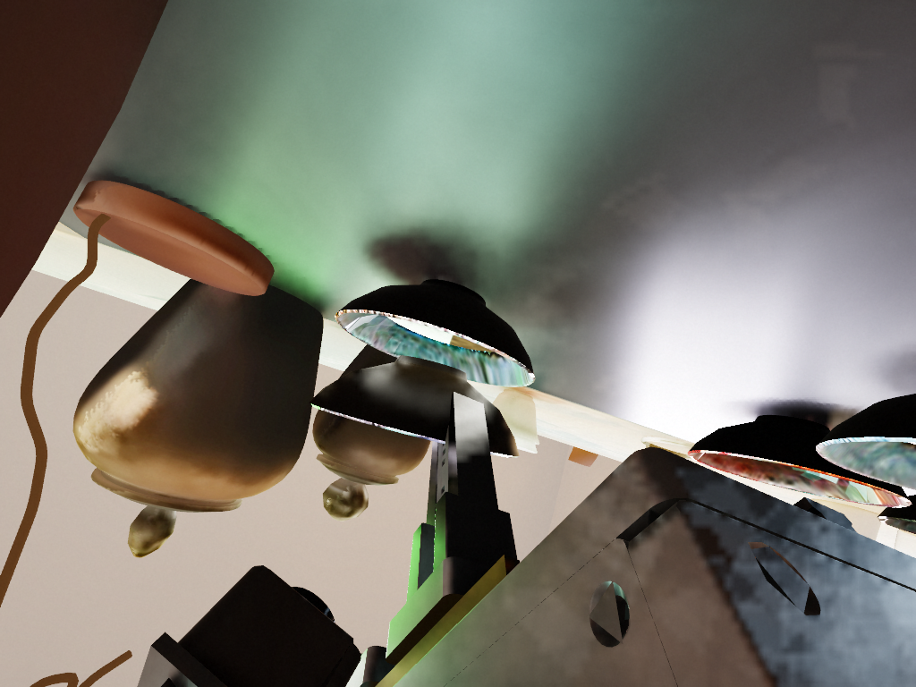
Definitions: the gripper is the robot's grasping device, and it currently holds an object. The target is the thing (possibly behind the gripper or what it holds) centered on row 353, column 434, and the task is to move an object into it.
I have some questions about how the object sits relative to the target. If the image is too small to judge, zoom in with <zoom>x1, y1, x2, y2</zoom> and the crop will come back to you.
<zoom>250, 210, 600, 560</zoom>
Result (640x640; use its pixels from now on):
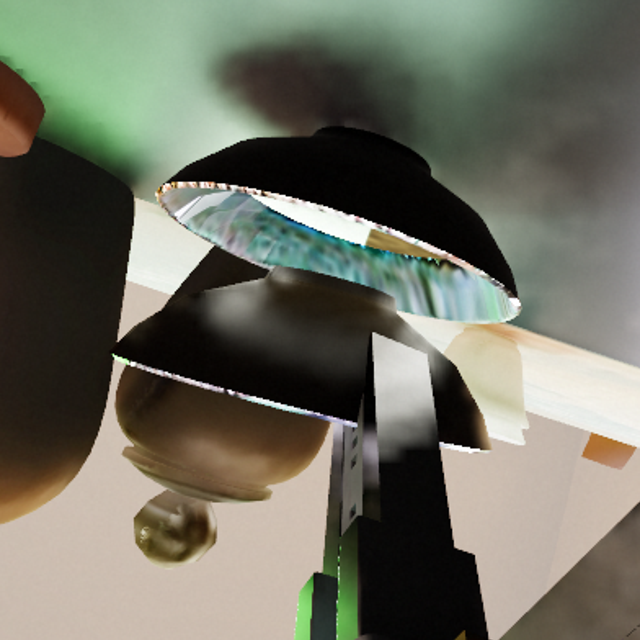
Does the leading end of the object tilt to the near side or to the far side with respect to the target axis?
Near side
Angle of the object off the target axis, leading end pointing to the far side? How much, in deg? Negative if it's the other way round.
-3
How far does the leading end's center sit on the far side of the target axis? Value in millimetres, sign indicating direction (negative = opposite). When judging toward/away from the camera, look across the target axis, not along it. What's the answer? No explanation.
+0.5
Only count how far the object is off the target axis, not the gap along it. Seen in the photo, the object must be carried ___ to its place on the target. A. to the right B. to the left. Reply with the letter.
B
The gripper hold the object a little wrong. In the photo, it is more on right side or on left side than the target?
Right side
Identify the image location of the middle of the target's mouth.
(337, 262)
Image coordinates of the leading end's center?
(334, 284)
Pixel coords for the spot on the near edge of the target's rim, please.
(350, 220)
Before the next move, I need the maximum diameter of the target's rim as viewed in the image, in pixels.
363
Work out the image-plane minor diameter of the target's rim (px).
72
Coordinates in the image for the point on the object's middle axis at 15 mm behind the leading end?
(316, 348)
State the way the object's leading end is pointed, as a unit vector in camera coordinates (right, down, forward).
[0.25, -0.95, 0.17]
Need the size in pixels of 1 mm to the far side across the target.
0.8
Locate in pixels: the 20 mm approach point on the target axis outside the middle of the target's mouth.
(309, 346)
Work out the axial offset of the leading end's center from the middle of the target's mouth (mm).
4.8
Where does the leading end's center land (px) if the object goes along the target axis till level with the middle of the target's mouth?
(340, 264)
